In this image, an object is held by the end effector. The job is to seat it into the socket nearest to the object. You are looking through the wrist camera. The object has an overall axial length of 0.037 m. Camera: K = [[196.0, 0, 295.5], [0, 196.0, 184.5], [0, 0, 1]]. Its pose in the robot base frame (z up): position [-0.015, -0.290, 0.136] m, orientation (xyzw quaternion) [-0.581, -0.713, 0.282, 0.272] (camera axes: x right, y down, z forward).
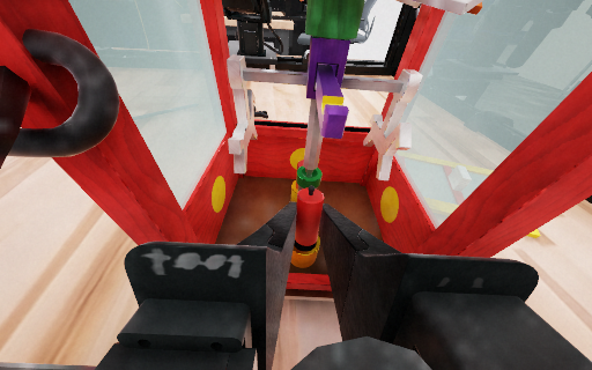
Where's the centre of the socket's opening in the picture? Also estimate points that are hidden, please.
(304, 239)
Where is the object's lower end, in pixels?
(305, 237)
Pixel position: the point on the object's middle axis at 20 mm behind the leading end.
(308, 212)
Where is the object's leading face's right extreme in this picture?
(317, 239)
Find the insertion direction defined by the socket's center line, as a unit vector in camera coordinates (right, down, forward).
[-0.06, 0.72, 0.69]
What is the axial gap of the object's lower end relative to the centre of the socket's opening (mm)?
4.2
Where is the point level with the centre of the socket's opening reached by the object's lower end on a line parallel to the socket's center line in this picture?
(305, 241)
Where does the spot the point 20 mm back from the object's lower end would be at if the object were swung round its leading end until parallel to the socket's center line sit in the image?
(309, 217)
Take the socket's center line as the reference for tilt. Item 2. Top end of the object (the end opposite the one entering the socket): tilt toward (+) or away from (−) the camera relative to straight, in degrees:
-11.6°
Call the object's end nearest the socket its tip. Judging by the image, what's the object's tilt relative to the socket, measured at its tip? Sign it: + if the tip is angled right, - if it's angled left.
2.3°
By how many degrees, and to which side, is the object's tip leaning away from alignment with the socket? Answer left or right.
2.3 degrees, right
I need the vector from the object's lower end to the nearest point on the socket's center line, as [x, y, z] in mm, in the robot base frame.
[-0.8, -0.6, 0.0]
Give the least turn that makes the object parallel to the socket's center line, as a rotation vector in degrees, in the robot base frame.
[-2, 12, 0]
